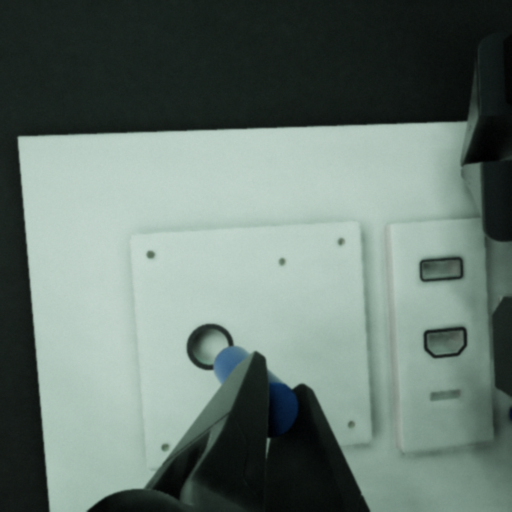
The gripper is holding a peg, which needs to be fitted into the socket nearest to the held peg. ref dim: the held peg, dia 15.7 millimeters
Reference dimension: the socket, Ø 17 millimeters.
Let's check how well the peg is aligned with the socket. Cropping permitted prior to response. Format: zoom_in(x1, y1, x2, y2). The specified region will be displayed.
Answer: zoom_in(160, 300, 330, 470)
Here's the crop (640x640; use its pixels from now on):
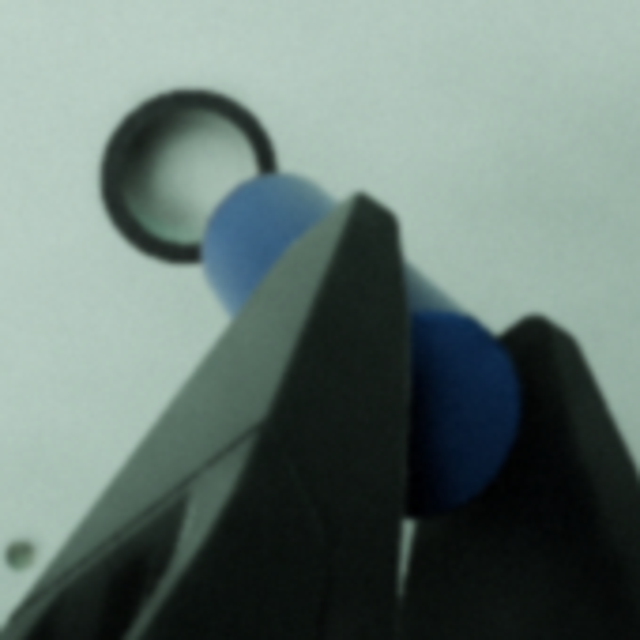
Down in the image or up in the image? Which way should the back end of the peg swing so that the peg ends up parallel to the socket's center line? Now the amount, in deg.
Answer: 1 degree down
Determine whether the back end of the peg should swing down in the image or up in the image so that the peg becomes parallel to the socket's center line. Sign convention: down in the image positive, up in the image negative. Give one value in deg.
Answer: 1
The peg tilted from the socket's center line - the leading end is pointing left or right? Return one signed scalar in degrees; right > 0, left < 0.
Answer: -10
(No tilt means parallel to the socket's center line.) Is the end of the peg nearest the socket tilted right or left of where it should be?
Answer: left
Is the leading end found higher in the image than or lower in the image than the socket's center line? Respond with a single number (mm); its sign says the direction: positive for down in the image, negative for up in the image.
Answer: -0.4
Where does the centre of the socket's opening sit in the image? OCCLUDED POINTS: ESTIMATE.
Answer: (189, 177)
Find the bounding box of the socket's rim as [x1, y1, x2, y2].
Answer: [120, 109, 257, 245]
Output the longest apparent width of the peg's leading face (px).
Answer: 154
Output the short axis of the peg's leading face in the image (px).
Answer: 141
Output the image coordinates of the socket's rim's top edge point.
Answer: (189, 108)
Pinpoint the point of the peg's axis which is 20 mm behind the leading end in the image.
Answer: (324, 302)
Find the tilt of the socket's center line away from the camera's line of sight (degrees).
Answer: 14
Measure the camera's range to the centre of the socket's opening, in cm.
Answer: 20.1 cm
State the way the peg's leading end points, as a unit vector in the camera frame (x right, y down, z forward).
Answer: [-0.29, -0.01, 0.96]
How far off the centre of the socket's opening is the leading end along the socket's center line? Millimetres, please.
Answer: Can't tell exactly from nearly end-on: roughly 29 to 50 mm. A side view would help.
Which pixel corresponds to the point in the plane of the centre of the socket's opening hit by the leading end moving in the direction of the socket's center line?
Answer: (257, 171)
